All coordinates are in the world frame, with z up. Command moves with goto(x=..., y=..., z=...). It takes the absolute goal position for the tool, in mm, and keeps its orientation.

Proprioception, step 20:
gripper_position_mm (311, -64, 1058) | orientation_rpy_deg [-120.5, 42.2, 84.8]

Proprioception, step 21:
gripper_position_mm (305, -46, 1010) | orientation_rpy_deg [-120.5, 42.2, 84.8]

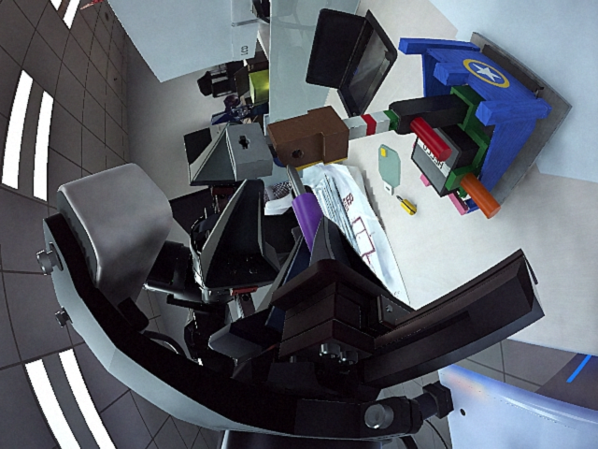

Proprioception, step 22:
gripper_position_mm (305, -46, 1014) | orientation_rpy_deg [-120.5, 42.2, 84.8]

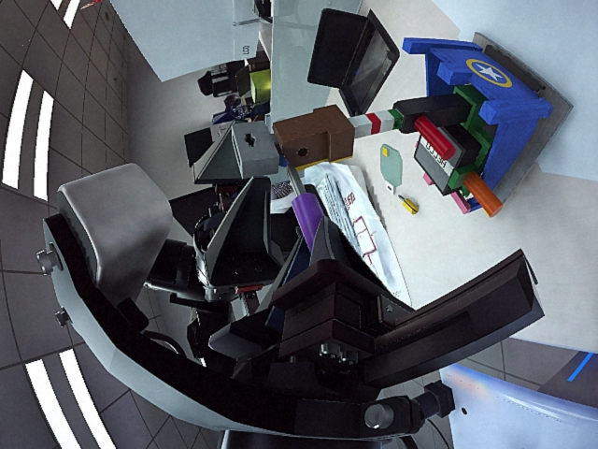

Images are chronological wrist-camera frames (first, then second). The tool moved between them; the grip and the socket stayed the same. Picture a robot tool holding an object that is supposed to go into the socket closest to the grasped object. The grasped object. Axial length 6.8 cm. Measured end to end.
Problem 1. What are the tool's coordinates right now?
(305, -46, 1014)
